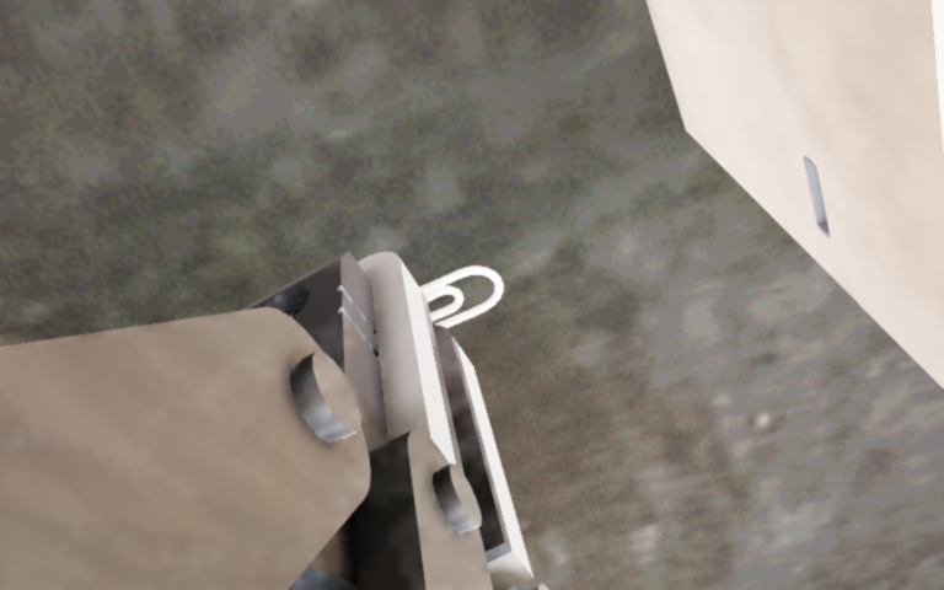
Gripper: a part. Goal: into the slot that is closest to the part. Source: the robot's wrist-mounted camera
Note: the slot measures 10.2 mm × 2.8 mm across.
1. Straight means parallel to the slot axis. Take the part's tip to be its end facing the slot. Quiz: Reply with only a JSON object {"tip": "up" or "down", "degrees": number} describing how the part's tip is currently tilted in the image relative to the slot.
{"tip": "down", "degrees": 2}
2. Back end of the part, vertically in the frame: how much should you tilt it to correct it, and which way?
2°, down
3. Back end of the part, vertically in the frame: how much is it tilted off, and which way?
2°, up
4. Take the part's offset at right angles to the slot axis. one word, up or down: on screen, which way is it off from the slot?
up
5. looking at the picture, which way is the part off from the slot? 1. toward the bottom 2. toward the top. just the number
2
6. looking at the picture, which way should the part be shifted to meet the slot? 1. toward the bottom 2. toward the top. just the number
1
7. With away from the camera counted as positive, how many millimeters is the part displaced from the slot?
1 mm
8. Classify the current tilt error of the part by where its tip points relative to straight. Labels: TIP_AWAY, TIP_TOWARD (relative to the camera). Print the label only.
TIP_TOWARD
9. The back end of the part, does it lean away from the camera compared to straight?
Yes
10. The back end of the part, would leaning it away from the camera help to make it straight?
No
